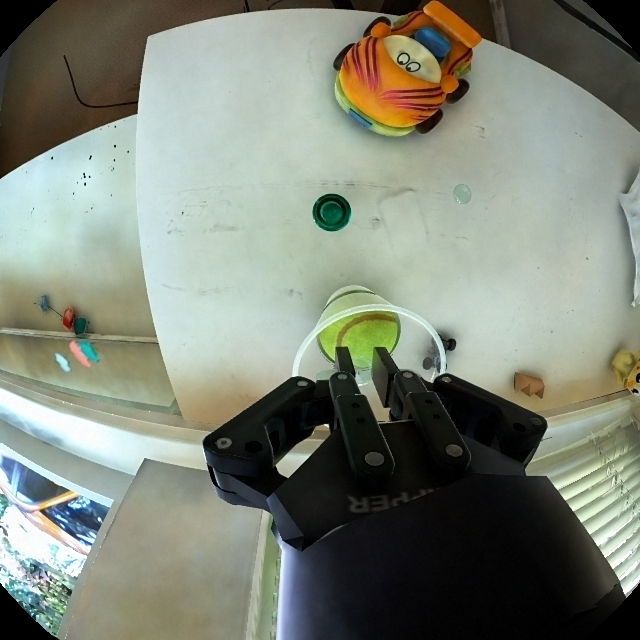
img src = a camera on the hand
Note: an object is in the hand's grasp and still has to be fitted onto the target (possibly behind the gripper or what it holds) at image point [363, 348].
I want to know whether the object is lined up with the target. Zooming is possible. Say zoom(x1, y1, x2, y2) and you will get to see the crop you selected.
zoom(300, 310, 400, 410)
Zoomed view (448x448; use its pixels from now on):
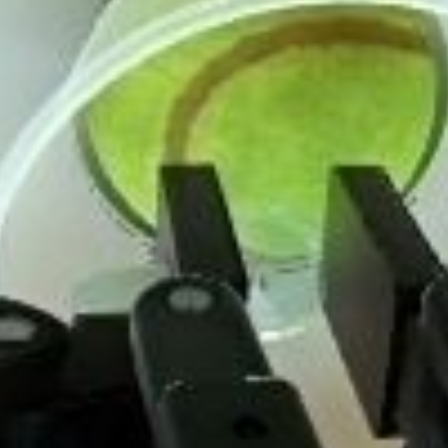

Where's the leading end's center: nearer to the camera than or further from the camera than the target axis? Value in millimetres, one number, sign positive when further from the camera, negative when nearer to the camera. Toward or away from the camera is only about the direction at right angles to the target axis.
-3.1

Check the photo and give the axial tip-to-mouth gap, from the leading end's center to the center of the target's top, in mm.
28.0

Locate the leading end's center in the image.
(259, 265)

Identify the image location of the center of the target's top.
(284, 172)

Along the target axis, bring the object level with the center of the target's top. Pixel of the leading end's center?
(239, 167)

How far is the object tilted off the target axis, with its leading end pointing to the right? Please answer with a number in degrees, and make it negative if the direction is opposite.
-2.7

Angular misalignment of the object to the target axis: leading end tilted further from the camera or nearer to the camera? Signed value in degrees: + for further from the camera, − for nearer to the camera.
4.5

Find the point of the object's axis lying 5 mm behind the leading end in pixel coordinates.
(265, 282)
